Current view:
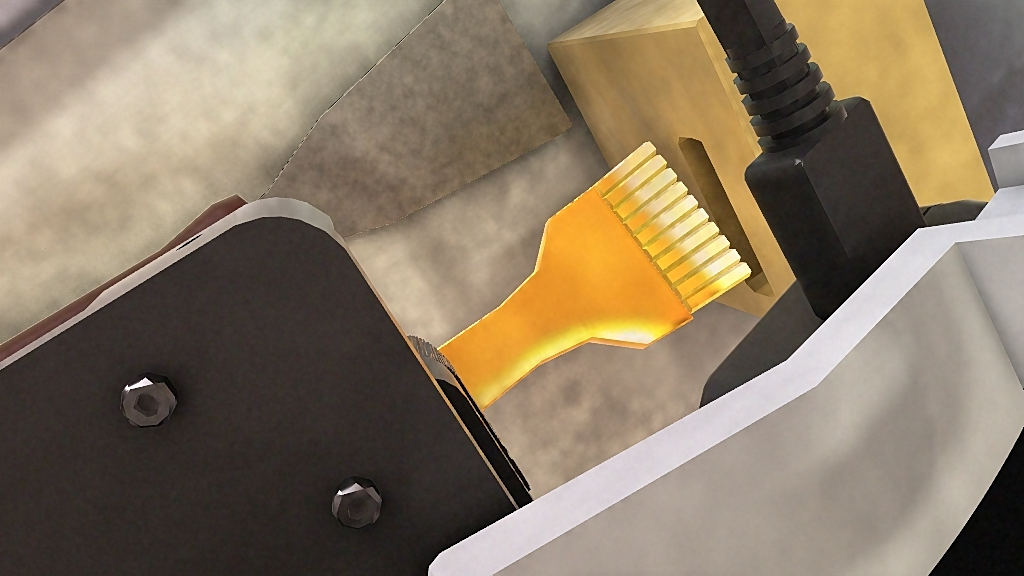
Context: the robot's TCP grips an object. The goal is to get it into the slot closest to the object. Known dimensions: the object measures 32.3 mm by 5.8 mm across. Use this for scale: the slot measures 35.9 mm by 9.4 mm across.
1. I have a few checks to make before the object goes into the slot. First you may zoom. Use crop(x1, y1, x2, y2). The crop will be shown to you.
crop(450, 0, 880, 430)
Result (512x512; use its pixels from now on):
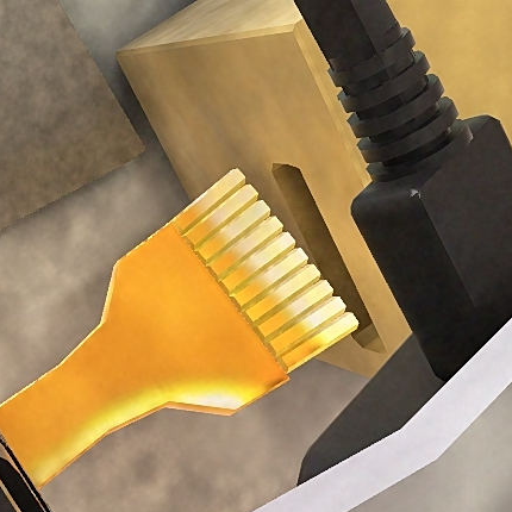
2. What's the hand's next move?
Tilt the object's tail end 4° away from the camera, pivoting on its leading end. Roll it 26° clockwise, as seen from its tail end. Move the object 4.7 mm down in the image. Then push it straight in.
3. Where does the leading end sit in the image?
[292, 249]
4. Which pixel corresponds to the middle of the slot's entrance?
[328, 260]
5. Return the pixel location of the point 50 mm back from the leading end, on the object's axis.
[45, 431]
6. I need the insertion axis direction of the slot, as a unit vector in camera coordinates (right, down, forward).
[0.81, -0.55, 0.19]
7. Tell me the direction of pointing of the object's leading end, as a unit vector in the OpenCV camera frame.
[0.79, -0.56, 0.25]
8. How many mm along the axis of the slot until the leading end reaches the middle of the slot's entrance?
3.8 mm
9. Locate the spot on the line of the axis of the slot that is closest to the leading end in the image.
[310, 273]
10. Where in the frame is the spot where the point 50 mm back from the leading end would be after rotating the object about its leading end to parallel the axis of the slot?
[38, 426]
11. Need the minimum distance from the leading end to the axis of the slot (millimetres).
4.7 mm
